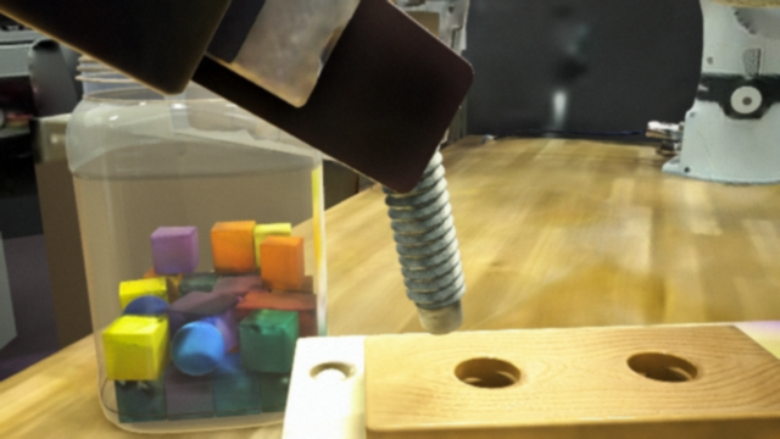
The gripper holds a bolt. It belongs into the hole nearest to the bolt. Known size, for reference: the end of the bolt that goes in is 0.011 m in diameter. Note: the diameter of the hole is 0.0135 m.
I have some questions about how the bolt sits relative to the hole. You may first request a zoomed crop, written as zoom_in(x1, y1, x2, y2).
zoom_in(320, 79, 680, 439)
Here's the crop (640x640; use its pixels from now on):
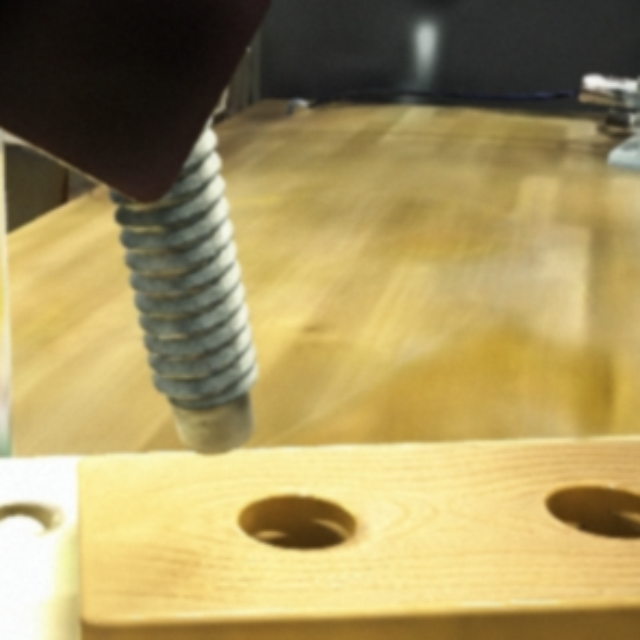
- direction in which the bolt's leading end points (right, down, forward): [0.20, 0.88, 0.43]
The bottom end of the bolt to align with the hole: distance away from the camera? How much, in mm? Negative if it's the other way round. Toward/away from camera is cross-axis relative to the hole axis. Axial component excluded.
5
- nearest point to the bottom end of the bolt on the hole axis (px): (299, 418)
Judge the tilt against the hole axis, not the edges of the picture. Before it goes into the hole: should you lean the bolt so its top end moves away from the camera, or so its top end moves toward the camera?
away
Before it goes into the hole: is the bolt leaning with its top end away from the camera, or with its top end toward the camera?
toward
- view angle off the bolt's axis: 55°
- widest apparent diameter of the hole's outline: 119 px
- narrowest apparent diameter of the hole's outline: 55 px
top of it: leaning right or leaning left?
left
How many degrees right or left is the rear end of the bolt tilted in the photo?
10° left.
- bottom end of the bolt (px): (218, 434)
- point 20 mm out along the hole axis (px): (301, 355)
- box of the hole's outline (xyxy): [237, 493, 356, 549]
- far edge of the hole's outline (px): (295, 493)
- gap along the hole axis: 12 mm
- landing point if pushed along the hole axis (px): (217, 538)
